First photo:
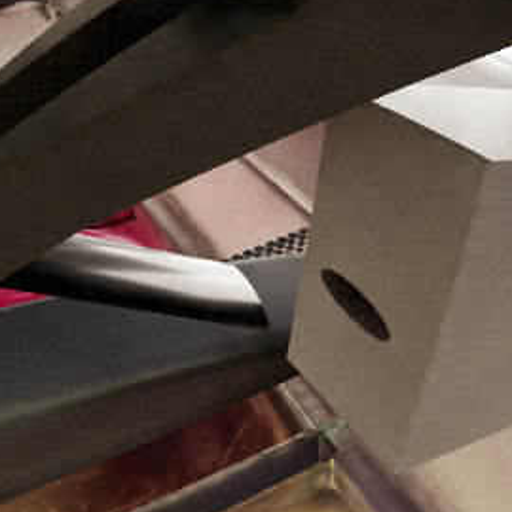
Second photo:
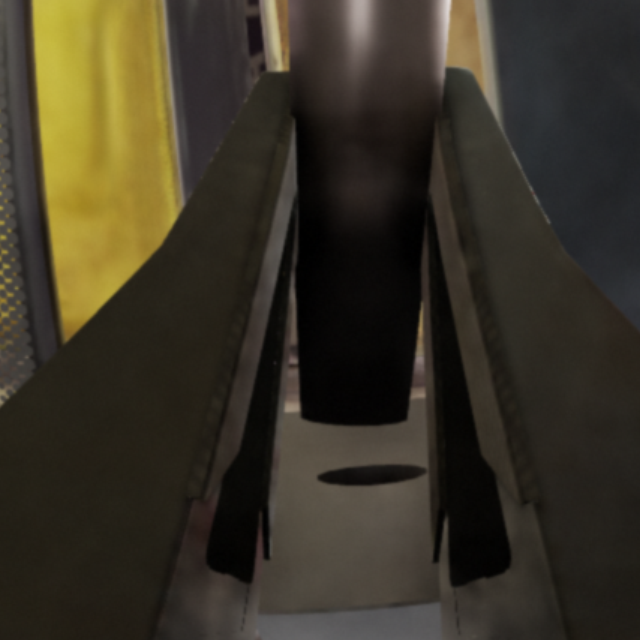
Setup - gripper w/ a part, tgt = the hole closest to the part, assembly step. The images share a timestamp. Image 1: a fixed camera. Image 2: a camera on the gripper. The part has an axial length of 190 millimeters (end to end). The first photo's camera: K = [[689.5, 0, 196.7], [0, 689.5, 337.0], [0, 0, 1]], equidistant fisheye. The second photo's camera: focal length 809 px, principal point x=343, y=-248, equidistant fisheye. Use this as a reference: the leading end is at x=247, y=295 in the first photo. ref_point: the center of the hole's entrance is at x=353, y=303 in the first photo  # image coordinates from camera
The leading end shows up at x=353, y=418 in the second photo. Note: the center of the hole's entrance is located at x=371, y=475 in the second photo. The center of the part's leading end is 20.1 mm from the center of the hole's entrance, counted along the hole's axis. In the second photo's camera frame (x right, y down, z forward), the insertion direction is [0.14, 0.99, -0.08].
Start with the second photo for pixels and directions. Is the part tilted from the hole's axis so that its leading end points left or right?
left
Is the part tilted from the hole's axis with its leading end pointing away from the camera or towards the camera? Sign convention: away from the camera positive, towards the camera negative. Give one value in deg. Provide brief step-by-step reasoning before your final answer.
If it were straight, the part would be seen about 48° from end-on
It's seen about 31° from end-on
Its back end leans 48 - 31 = 17° towards the camera, so its leading end points away from the camera
=> 17
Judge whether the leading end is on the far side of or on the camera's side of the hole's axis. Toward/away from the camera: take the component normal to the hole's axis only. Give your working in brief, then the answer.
The second photo: leading end at x=353, y=418, hole at x=371, y=475
The first photo: leading end at x=247, y=295, hole at x=353, y=303
Let g be the gap along the axis, d the offset away from the second photo's camera, and s the offset to the right in the second photo
s ≈ -0.9 mm
In the second photo it looks 10.1 mm out along the axis: 0.69 g + 0.72 d = 10.1
In the first photo it looks -4.1 mm across the axis (down is positive): 0.85 d - 0.52 s = -4.1
Solving: g = 20.2 mm, d = -5.4 mm
=> camera's side
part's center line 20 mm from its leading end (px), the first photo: x=110, y=270
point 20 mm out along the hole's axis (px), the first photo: x=242, y=326
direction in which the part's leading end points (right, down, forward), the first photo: [0.89, 0.14, 0.43]
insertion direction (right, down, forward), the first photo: [0.90, -0.19, 0.39]
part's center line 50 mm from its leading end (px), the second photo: x=362, y=208
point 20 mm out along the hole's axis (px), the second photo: x=355, y=398
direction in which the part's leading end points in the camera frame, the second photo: [-0.01, 0.98, 0.21]
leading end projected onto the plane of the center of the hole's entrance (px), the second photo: x=370, y=496
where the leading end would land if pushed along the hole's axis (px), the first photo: x=361, y=273
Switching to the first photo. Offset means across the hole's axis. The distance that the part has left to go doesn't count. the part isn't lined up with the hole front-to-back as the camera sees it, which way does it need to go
back, away from the camera
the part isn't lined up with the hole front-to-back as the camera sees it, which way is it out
forward, toward the camera
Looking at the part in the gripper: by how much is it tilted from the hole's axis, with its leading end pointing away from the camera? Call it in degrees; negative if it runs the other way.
3
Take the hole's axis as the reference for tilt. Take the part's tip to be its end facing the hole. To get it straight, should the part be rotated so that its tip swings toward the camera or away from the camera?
Toward the camera
